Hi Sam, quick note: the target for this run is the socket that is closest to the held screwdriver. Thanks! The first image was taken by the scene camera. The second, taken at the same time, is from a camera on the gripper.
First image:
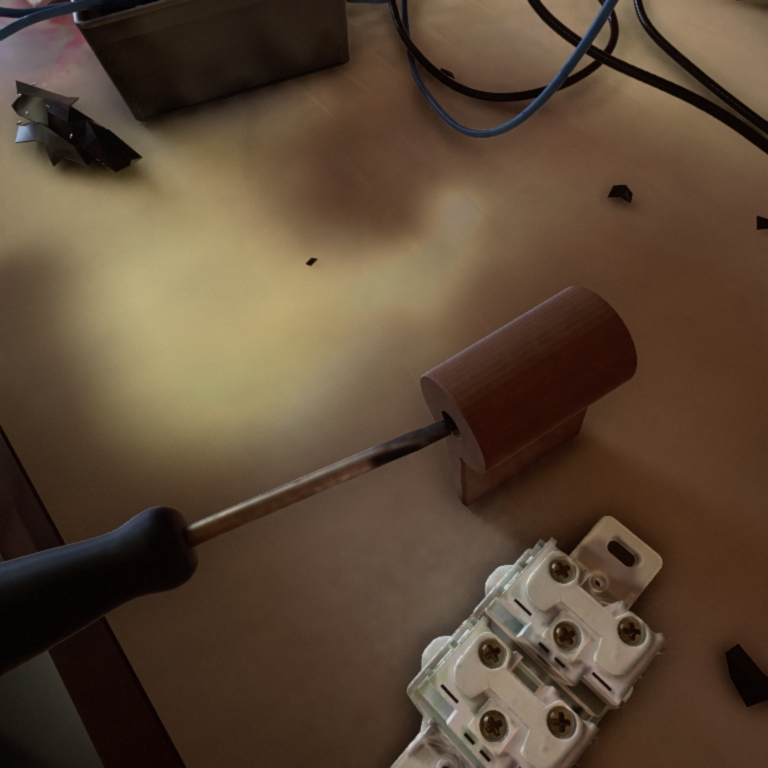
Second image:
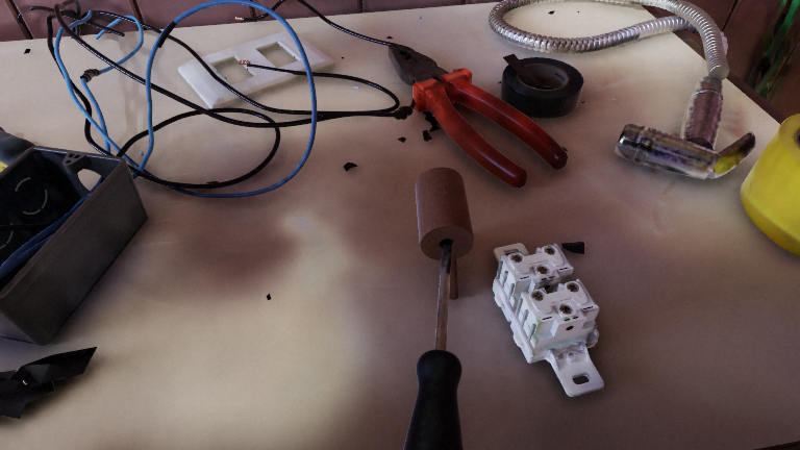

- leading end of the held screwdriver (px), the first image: (447, 426)
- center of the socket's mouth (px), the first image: (451, 424)
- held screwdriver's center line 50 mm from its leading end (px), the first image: (244, 513)
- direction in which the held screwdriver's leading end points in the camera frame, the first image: [0.92, -0.37, 0.14]
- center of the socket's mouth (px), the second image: (446, 244)
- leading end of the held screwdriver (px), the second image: (447, 245)
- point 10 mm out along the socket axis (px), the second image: (448, 259)
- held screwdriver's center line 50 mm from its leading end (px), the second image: (441, 330)
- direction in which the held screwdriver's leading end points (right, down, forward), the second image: [0.11, -0.69, 0.71]
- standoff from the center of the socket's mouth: 1.0 mm
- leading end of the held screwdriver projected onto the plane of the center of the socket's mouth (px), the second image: (447, 243)
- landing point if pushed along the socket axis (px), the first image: (451, 424)
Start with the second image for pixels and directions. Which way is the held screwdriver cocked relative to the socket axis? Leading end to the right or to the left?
right
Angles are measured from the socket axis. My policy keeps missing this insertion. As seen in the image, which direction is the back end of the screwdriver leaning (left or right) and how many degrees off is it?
Left, 8 degrees
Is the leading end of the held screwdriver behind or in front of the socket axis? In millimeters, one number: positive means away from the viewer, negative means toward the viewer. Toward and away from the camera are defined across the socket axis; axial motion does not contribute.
-0.4
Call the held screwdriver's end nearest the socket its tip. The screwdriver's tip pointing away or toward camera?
away
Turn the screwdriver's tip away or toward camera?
toward
